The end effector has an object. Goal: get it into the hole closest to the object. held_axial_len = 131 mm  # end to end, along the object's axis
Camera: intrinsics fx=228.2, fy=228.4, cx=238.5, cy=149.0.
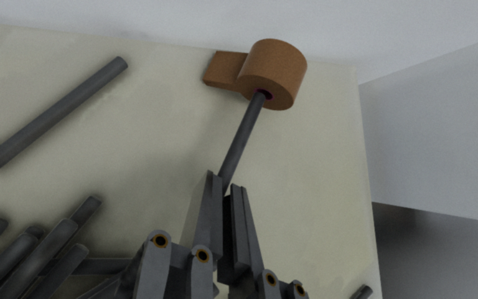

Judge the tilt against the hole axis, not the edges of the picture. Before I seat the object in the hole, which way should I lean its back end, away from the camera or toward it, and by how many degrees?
Away from the camera, by 4 degrees.

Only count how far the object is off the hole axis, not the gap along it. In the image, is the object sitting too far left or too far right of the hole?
Left
